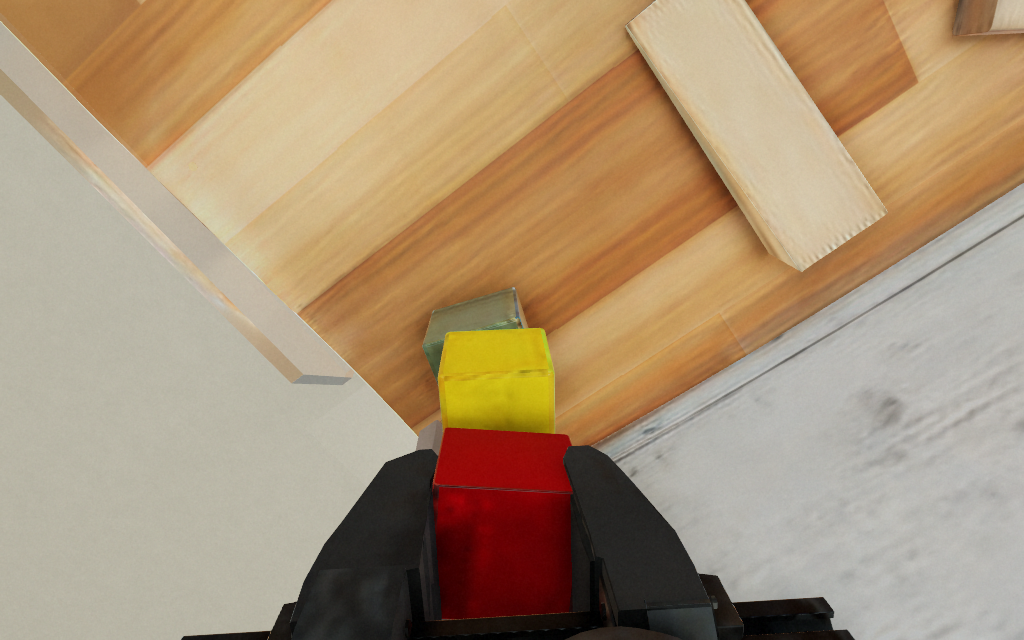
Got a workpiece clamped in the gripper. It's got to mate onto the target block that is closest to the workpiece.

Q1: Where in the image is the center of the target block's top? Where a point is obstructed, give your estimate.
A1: (498, 425)

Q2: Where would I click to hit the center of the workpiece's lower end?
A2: (502, 485)

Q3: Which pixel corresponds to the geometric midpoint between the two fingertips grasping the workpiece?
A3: (503, 499)

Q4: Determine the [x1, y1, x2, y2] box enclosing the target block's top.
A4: [436, 371, 556, 475]

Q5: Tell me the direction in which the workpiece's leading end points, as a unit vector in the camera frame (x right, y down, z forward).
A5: [-0.03, -0.19, 0.98]

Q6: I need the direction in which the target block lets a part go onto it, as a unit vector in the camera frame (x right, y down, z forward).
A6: [-0.03, -0.37, 0.93]

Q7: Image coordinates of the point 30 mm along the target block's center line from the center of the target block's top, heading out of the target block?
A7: (500, 504)

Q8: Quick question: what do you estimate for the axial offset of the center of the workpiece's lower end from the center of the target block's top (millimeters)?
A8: 11.9

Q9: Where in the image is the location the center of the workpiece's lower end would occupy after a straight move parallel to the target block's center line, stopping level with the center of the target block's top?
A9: (501, 455)

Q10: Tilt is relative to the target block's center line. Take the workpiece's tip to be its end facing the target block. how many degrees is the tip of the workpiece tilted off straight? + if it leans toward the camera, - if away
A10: -11°

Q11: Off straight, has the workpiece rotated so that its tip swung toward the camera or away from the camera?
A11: Away from the camera

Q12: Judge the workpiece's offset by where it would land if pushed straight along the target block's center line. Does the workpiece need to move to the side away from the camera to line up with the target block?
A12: No

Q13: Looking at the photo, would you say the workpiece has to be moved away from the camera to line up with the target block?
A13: No

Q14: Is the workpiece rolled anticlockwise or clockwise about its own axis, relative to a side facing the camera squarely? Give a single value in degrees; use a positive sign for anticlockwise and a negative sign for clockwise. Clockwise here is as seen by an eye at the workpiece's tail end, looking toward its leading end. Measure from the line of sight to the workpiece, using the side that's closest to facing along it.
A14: -6

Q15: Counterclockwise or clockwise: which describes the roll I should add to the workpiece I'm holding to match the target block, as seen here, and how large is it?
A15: Counterclockwise, 7°.

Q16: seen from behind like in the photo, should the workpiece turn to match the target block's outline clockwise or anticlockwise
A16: anticlockwise

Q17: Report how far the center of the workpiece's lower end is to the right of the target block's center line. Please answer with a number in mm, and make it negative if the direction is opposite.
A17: +0.5
